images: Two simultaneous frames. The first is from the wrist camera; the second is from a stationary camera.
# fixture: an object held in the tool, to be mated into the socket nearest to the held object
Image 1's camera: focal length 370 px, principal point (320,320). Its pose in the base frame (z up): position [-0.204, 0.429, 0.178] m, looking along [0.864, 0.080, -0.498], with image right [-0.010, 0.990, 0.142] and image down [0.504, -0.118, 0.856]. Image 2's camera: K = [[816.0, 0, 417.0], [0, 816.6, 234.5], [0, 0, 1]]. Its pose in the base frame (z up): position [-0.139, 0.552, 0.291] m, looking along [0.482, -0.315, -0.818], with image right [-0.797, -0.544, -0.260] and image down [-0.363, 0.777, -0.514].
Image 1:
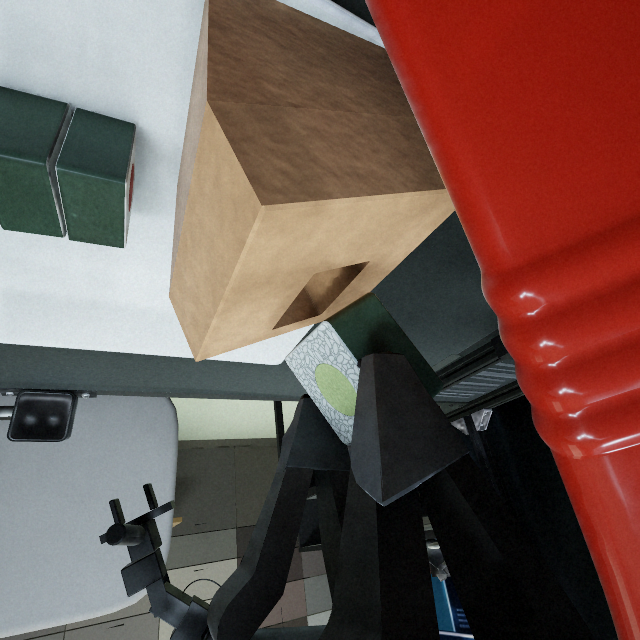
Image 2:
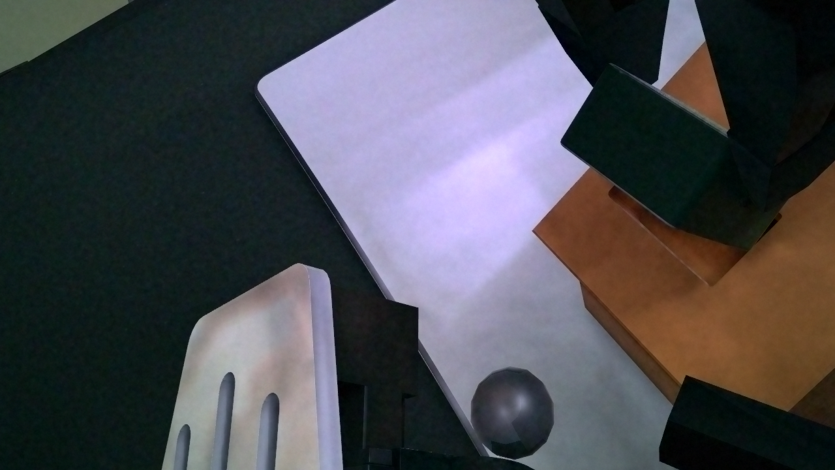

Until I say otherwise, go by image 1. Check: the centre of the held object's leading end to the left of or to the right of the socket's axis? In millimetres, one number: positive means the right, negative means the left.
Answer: -2.7
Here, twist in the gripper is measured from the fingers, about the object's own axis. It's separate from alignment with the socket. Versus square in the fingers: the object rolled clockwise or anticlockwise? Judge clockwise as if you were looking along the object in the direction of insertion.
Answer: Anticlockwise
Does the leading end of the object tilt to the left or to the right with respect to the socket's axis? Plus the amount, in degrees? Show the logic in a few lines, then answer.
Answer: Leading end at (324,326)
10 mm back along its center line: (342,351)
If it were straight, that would be at (338,353)
The difference has a component of 4.4 px to the right
At about 3.09 px/mm, that's 4.4 / 3.09 = 1.4 mm
Its rear end leans asin(1.4 / 10) = 8° that way, so its leading end points to the left
Final answer: 8° left
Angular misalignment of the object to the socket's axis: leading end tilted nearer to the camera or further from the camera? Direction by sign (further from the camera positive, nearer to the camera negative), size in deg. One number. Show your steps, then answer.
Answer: If it were straight, the object would be seen about 77° from end-on
It's seen about 86° from end-on
Its rear end leans 86 - 77 = 9° further from the camera, so its leading end points nearer to the camera
Final answer: -9
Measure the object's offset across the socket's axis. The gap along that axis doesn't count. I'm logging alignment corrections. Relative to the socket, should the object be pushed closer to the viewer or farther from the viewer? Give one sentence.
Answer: It should be pushed farther from the viewer.
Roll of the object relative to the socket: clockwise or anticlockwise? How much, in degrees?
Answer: 4° anticlockwise
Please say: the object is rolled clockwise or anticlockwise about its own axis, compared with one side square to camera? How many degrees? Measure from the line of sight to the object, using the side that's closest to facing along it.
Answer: 33° clockwise
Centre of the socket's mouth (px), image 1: (318,297)
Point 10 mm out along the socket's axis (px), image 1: (330,321)
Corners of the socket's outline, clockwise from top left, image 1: (313,273), (371,260), (321,314), (271,330)
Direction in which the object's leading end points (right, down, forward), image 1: [-0.58, -0.81, 0.10]
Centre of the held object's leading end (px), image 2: (718,176)
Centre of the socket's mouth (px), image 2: (688,203)
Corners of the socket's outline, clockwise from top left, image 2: (668,126), (784,215), (710,289), (605,194)
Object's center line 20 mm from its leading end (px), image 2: (675,157)
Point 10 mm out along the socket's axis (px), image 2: (675,190)
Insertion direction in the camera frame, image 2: [0.59, 0.30, 0.75]
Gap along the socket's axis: 13.2 mm
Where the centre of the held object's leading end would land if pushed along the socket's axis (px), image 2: (734,195)
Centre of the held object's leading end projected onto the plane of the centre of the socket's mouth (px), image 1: (306,292)
